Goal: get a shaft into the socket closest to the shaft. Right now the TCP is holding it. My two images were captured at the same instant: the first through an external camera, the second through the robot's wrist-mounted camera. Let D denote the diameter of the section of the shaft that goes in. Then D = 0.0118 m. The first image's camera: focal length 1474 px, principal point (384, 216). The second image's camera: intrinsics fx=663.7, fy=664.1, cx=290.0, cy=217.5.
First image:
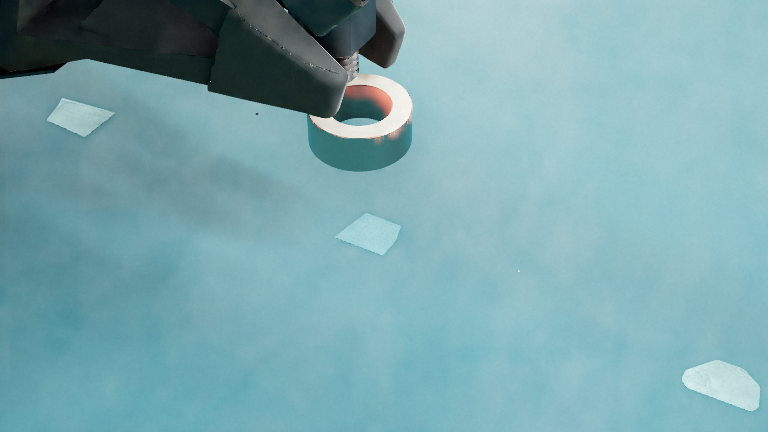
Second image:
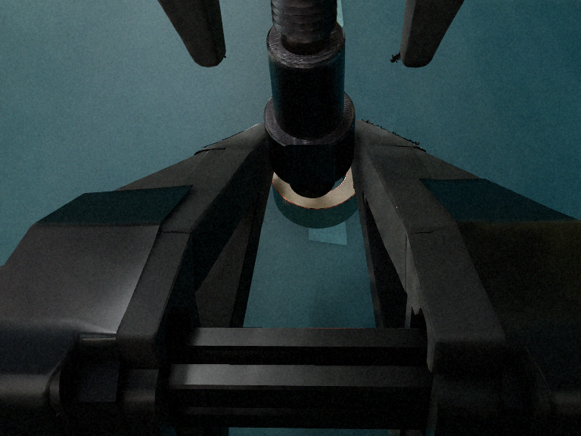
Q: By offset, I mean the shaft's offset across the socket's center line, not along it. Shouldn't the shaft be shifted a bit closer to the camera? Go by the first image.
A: Yes
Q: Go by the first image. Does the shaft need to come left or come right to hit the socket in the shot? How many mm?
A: Right, 5.4 mm
